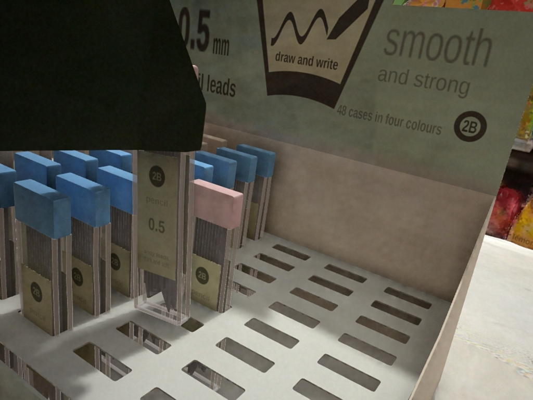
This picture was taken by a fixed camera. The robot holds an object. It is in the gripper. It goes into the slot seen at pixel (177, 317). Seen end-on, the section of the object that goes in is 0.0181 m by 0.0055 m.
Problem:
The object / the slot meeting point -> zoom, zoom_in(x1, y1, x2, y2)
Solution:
zoom_in(0, 80, 320, 400)
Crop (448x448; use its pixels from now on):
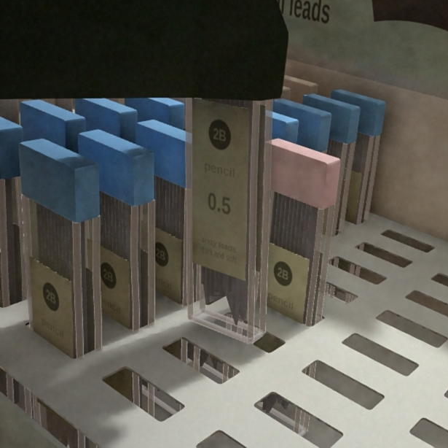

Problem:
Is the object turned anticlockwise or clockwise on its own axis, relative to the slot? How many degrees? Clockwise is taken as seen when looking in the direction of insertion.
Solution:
5.3° anticlockwise

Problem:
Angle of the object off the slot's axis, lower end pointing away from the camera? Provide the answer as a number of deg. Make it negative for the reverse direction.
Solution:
-2.6

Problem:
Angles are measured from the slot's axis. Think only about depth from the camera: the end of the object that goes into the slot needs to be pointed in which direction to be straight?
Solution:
Away from the camera

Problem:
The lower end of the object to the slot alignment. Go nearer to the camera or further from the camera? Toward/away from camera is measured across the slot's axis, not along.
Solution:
further

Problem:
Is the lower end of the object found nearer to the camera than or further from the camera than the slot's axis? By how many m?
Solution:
0.0017 m nearer

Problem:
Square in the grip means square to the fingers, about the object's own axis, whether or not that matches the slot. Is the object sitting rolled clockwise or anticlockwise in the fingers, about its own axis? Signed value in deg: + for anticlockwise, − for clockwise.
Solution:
3.0
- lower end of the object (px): (225, 327)
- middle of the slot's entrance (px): (248, 331)
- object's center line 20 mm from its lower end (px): (227, 242)
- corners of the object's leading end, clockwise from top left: (185, 319), (202, 309), (266, 334), (250, 346)
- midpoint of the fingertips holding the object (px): (235, 20)
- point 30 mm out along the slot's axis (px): (258, 208)
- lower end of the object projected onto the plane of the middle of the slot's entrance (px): (225, 335)
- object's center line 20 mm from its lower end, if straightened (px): (231, 244)
